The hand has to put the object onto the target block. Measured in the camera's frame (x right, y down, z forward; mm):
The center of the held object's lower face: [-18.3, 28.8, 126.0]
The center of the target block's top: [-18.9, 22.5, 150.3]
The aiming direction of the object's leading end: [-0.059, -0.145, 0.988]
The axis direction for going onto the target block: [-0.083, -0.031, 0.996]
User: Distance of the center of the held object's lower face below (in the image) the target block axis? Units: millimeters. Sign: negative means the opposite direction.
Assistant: 5.5

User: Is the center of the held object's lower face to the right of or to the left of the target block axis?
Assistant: left

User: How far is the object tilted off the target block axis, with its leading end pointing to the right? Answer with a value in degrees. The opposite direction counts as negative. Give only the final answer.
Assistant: 1

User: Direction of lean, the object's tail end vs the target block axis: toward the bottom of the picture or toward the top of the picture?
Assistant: down
